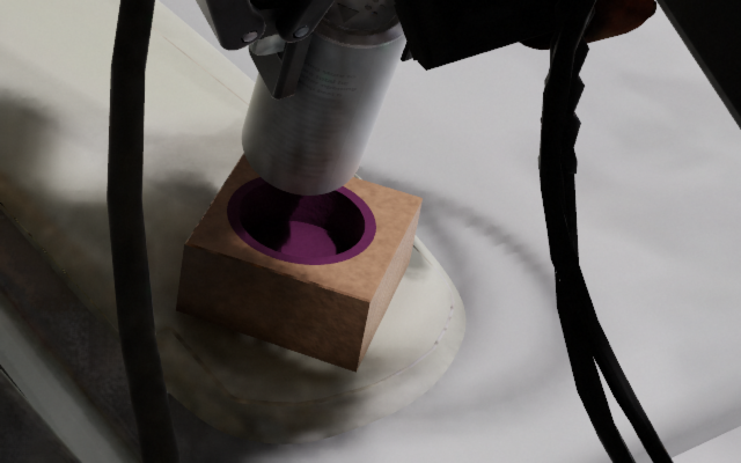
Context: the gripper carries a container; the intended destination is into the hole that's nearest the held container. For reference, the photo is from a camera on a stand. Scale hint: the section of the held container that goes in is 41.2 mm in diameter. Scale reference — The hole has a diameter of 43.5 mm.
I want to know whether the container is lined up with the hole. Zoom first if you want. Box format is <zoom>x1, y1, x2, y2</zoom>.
<zoom>60, 0, 480, 420</zoom>
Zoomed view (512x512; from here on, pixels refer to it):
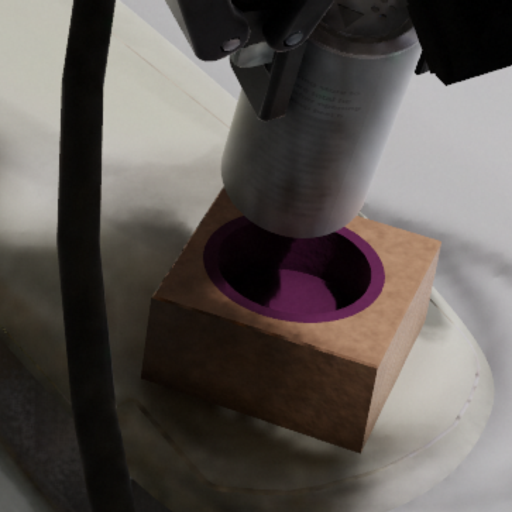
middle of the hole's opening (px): (294, 265)
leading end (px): (294, 174)
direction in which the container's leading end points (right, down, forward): [-0.20, 0.50, 0.84]
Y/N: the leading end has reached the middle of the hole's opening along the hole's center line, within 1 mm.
no
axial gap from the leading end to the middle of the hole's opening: 27.1 mm
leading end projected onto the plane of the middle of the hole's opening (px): (281, 253)
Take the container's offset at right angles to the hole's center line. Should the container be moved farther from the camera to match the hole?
No
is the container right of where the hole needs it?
no
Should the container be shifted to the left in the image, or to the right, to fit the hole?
It should be shifted to the right.
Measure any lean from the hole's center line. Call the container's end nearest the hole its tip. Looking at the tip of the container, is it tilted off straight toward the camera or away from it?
Away
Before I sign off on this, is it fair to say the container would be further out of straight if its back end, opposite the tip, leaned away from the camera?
No
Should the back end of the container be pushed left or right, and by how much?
Left, 5°
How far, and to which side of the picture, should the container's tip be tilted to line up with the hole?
5° to the right
